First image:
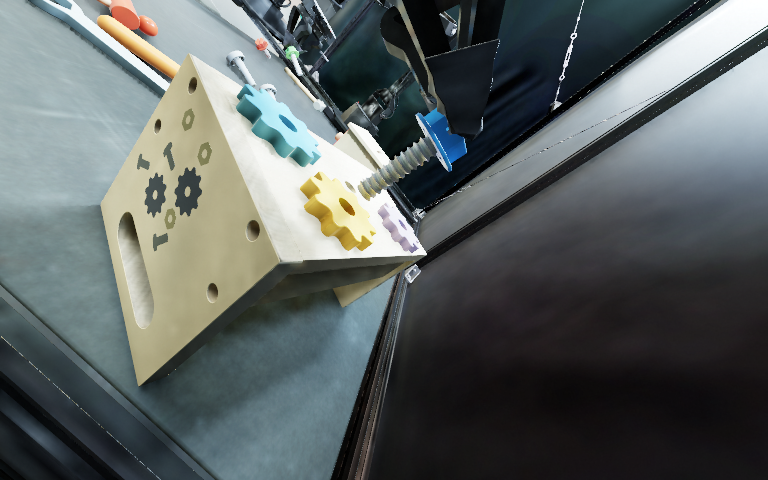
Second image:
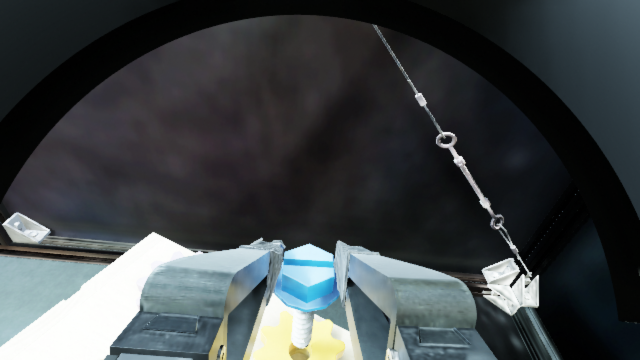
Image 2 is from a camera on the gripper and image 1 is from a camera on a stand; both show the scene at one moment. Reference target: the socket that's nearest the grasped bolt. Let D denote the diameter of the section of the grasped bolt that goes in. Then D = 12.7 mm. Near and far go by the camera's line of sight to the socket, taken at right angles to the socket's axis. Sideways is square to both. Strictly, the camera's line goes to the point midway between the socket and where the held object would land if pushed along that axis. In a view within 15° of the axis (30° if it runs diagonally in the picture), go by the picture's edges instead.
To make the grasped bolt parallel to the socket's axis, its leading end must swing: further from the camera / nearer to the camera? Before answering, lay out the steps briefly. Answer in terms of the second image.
If it were straight, the grasped bolt would be seen about 28° from end-on
It's seen about 33° from end-on
Its tail end leans 33 - 28 = 5° further from the camera, so its leading end points nearer to the camera
Answer: further
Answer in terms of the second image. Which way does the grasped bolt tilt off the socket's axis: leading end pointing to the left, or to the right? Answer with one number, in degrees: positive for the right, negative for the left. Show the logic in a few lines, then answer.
Leading end at [301, 338]
50 mm back along its center line: [307, 276]
If it were straight, that would be at [310, 284]
The difference has a component of 4.1 px to the left
At about 2.09 px/mm, that's 4.1 / 2.09 = 2.0 mm
Its tail end leans asin(2.0 / 50) = 2° that way, so its leading end points to the right
Answer: 2
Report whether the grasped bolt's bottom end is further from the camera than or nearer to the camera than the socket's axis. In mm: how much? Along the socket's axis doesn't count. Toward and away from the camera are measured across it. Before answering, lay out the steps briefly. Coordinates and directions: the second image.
The second image: leading end at [301, 338], socket at [300, 350]
The first image: leading end at [362, 193], socket at [347, 206]
Let g be the gap along the axis, d the offset away from the second image's camera, and s the offset to the right in the second image
s ≈ -0.5 mm
In the second image it looks 5.5 mm out along the axis: 0.44 g + 0.9 d = 5.5
In the first image it looks 11.8 mm out along the axis: 0.93 g - 0.07 d - 0.36 s = 11.8
Solving: g = 12.5 mm, d = 0.0 mm
Answer: 0.0 mm
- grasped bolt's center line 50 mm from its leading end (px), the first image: [438, 141]
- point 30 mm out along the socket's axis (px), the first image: [385, 174]
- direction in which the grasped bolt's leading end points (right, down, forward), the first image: [-0.82, 0.49, 0.29]
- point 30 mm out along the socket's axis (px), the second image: [305, 322]
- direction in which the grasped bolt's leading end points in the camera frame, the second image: [-0.09, 0.86, 0.51]
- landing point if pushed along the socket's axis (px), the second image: [299, 349]
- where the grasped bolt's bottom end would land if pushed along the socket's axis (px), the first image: [347, 206]
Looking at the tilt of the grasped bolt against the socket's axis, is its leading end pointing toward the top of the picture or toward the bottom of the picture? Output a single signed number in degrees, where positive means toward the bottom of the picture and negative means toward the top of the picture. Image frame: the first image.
-6
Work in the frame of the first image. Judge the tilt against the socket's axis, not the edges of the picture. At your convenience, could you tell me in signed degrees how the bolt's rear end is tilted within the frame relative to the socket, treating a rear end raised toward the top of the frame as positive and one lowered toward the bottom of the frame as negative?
-6°
